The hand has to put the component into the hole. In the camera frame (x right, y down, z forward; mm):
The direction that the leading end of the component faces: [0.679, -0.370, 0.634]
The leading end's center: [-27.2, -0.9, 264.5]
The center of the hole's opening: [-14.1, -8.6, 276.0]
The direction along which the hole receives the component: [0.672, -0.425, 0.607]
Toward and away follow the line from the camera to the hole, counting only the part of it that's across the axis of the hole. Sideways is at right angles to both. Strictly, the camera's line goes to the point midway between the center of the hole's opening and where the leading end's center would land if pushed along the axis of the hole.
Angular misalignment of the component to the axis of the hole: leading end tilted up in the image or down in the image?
down
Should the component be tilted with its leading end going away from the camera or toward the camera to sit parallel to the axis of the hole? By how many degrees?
1.9° toward
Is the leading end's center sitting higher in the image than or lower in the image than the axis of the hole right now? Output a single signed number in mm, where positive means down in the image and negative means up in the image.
-0.4
